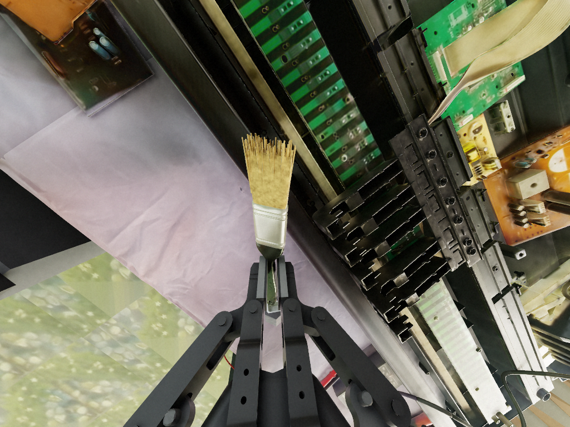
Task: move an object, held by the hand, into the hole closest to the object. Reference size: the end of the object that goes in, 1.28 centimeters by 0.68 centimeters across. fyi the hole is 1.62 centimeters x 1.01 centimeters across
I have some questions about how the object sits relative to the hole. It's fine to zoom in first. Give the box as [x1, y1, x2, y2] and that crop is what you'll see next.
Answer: [230, 240, 330, 340]
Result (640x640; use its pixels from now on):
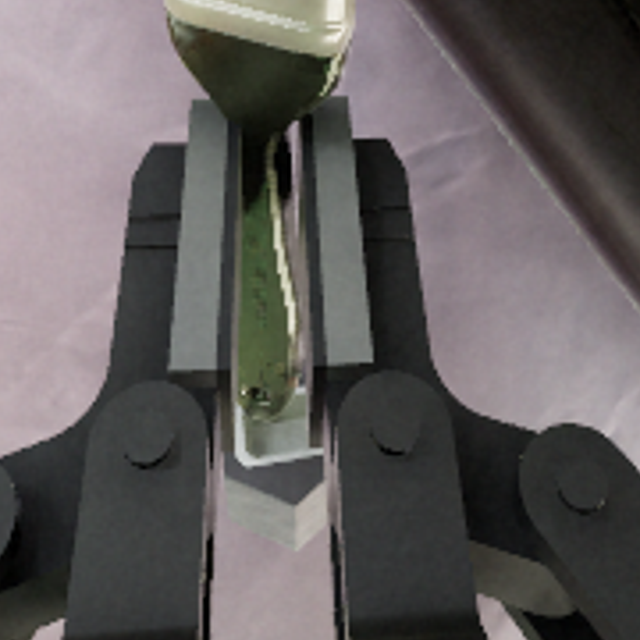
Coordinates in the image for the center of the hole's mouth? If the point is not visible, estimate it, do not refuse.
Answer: (286, 423)
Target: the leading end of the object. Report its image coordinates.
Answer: (263, 403)
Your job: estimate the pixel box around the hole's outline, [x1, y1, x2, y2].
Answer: [240, 389, 333, 460]
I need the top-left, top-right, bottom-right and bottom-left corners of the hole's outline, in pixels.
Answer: (240, 403), (324, 389), (333, 445), (245, 460)
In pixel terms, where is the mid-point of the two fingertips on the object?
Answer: (270, 180)
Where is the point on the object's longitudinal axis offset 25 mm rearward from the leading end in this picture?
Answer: (262, 337)
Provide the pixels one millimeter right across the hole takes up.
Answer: 5.4
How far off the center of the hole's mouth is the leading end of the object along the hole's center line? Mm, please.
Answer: 7 mm
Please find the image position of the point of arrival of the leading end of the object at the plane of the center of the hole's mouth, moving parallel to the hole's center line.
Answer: (264, 419)
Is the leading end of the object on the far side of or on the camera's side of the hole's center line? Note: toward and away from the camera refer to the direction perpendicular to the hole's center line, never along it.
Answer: Far side
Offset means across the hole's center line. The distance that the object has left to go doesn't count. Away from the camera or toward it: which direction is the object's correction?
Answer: Toward the camera.
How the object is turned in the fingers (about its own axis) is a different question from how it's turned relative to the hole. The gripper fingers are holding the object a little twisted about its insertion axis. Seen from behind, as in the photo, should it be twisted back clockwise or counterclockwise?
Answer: Counterclockwise
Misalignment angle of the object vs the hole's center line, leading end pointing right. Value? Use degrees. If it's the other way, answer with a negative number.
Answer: -1.1
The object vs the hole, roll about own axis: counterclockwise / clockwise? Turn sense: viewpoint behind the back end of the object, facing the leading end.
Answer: Clockwise
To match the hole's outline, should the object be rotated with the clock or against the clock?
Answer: against
